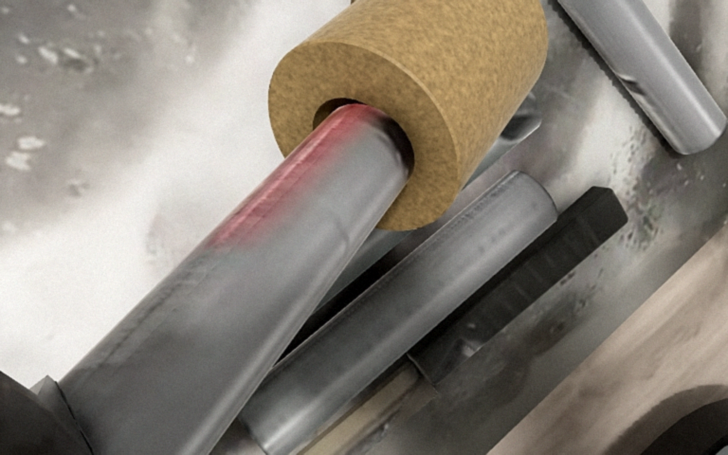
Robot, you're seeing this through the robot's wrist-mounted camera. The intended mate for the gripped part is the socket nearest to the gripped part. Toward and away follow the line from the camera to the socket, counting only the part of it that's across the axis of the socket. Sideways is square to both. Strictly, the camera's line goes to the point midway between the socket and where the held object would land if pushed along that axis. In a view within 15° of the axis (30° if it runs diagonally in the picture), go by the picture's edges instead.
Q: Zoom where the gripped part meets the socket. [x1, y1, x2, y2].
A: [140, 0, 580, 440]
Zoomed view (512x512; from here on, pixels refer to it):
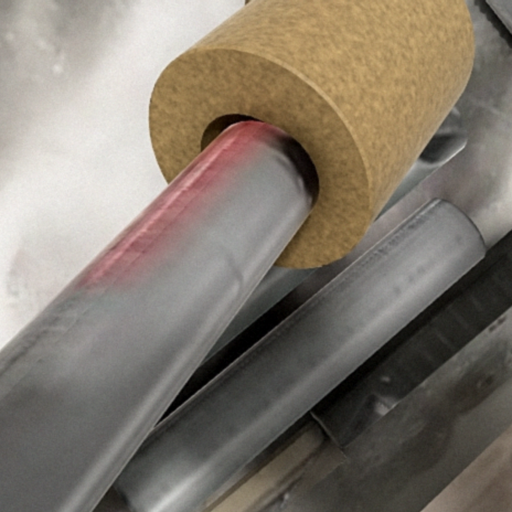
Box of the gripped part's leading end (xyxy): [213, 121, 319, 223]
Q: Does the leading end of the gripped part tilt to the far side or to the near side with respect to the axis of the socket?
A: Far side
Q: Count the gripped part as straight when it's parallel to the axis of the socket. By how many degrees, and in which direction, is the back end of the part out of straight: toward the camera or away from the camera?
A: 4°, toward the camera
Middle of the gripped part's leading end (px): (264, 174)
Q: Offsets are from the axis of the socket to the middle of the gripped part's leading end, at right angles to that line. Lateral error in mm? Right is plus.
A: 2.3 mm
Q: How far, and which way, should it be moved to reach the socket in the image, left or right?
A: 2.3 mm left
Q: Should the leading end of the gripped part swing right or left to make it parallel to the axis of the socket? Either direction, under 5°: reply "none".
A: none
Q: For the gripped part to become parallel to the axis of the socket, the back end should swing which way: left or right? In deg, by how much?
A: 1° left
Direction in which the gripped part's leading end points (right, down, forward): [0.45, -0.60, 0.66]
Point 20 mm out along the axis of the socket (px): (193, 231)
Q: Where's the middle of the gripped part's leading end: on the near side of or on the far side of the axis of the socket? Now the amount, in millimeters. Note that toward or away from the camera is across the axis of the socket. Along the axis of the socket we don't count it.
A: 3.2 mm to the near side
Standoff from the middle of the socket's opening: 1.9 mm
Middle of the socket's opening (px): (252, 169)
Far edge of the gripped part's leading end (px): (236, 204)
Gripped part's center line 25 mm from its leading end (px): (194, 255)
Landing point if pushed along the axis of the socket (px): (269, 169)
